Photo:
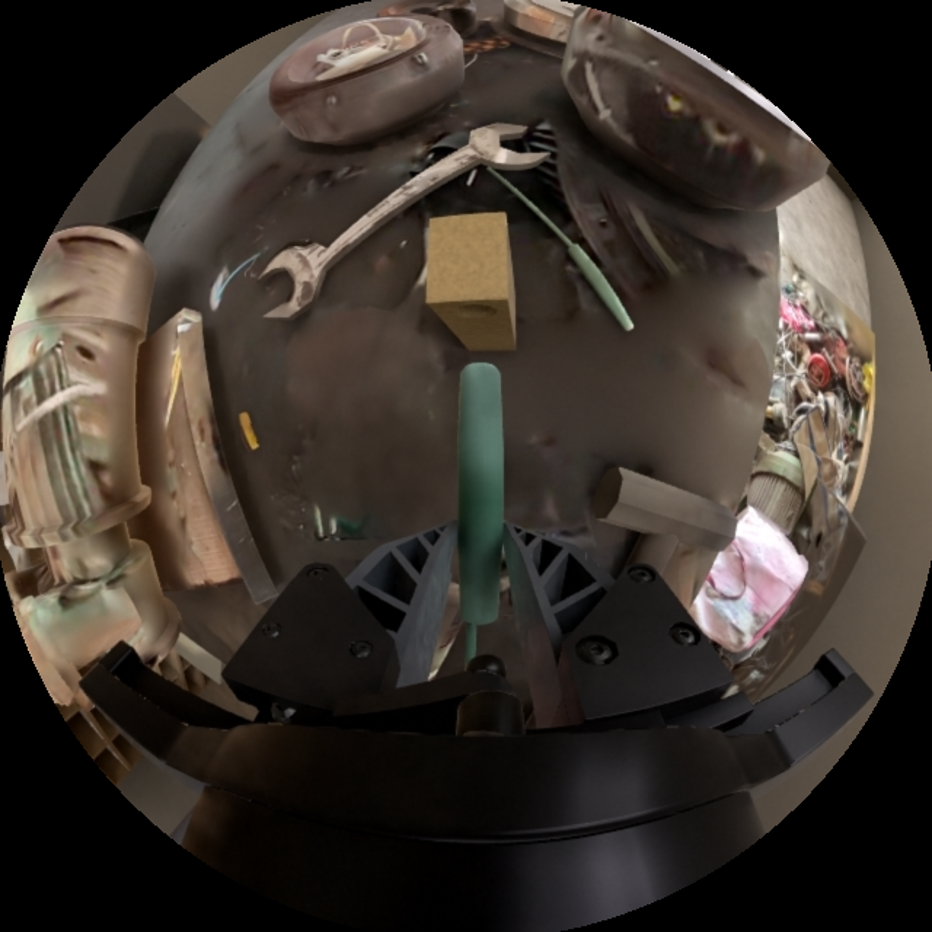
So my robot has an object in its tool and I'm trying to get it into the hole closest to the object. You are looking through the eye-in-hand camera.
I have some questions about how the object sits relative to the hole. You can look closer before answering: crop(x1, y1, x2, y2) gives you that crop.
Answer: crop(380, 240, 640, 500)
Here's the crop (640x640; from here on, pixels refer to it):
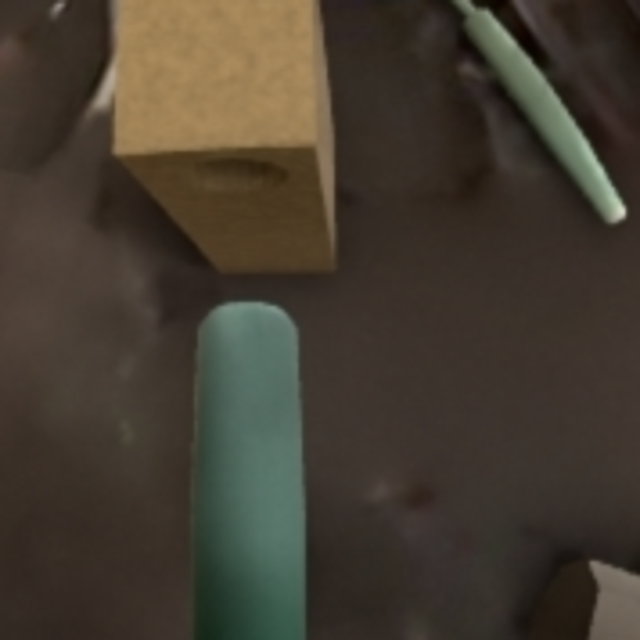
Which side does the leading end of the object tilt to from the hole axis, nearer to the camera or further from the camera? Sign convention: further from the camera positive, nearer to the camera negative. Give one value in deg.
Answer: 8
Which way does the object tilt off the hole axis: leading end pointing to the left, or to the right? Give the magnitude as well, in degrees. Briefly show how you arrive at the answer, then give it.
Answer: Leading end at (247, 306)
30 mm back along its center line: (246, 515)
If it were straight, that would be at (245, 514)
The difference has a component of 1.2 px to the right
At about 7.05 px/mm, that's 1.2 / 7.05 = 0.2 mm
Its tail end leans asin(0.2 / 30) = 0° that way
Answer: 0°
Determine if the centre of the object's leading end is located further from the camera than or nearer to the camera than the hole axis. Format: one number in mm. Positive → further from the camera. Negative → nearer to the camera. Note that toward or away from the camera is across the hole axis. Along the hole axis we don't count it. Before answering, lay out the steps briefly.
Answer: Leading end at (247, 306), hole at (234, 176)
Gap along the axis ≈ 22.0 mm
Pushed straight in, it lands at (247, 162)
Its miss has a component of 13.2 px nearer to the camera
Scale that way ≈ 2.05 px/mm
Offset = 13.2 / 2.05 = 6.4 mm
Answer: -6.4
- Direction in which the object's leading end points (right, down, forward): [0.01, -1.00, -0.02]
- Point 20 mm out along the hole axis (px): (234, 300)
